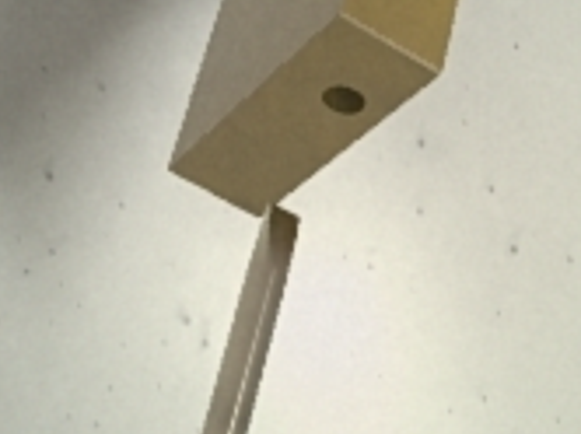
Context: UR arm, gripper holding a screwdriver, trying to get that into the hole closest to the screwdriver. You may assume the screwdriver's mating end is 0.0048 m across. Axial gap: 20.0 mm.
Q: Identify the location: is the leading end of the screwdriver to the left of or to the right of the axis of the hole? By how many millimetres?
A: Left, 3.6 mm
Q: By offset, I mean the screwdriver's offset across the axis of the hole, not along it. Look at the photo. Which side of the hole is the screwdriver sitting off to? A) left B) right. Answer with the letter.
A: A
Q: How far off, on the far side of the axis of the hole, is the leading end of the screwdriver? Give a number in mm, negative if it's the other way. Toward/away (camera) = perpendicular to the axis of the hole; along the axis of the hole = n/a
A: -2.2
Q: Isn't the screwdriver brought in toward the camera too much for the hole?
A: Yes
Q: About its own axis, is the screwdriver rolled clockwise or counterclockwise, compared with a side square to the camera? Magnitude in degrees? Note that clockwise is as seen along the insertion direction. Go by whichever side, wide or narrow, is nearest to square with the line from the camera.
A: Hard to tell from this view: somewhere between 50° clockwise and 15° clockwise. A closer look or another angle would help.
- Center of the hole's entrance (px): [343, 100]
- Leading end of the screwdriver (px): [284, 210]
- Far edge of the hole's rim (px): [340, 113]
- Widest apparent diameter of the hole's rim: 45 px
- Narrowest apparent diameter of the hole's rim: 28 px
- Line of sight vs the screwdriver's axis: 56°
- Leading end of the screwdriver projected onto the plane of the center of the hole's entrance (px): [319, 82]
